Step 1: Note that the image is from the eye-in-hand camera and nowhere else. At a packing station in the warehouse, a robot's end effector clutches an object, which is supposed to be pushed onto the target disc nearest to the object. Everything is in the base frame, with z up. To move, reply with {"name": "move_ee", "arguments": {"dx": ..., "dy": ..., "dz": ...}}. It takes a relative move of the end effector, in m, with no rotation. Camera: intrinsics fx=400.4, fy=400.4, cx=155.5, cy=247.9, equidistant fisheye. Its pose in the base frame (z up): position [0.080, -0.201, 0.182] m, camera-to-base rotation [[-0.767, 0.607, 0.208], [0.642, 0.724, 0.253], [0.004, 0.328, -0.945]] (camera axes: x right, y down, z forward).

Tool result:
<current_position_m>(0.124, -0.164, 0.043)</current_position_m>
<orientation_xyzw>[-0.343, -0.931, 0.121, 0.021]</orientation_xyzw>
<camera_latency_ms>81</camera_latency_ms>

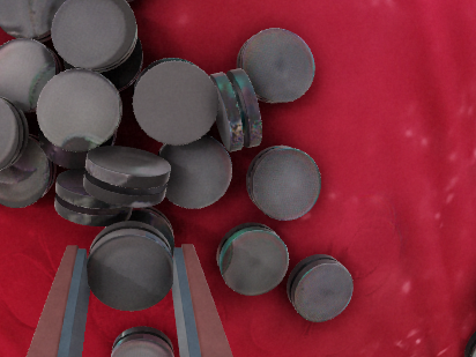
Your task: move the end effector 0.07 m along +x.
{"name": "move_ee", "arguments": {"dx": 0.070, "dy": 0.000, "dz": 0.000}}
